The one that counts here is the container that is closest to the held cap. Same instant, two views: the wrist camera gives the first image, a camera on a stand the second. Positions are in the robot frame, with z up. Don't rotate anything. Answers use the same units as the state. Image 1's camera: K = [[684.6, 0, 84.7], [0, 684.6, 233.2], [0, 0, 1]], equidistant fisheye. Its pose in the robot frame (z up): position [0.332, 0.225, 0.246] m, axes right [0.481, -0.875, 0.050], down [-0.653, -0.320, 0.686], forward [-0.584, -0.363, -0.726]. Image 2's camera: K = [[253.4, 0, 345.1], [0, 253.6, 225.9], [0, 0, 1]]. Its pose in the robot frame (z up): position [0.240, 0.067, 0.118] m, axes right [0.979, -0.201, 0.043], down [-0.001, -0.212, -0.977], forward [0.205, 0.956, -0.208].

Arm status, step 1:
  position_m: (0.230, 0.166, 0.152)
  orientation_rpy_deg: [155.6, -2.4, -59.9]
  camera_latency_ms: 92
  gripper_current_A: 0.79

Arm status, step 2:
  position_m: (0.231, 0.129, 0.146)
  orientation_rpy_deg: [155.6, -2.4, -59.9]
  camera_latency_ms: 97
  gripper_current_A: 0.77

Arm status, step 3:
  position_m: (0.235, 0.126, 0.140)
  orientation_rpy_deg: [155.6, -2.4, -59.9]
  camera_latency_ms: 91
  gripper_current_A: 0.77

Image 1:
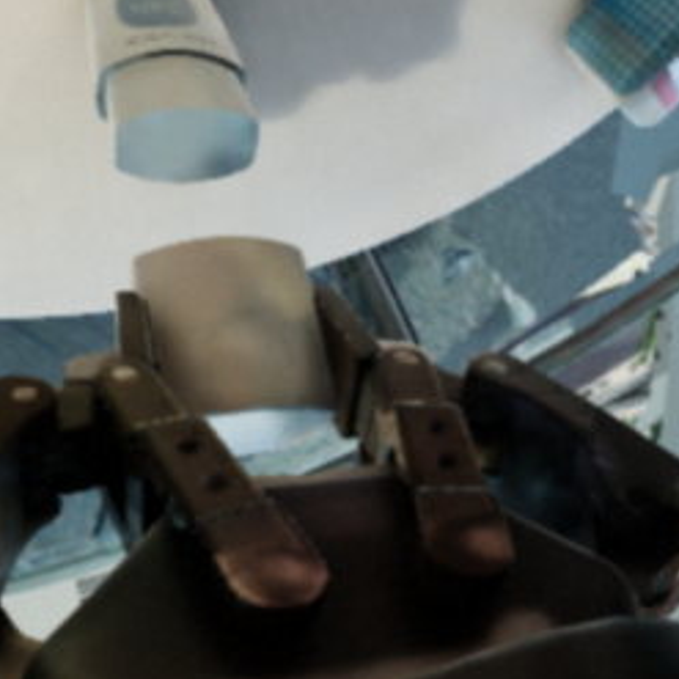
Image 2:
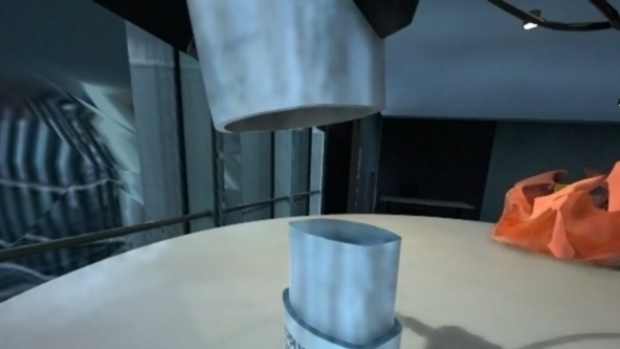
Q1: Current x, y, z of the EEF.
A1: (0.235, 0.126, 0.140)
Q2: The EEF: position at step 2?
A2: (0.231, 0.129, 0.146)
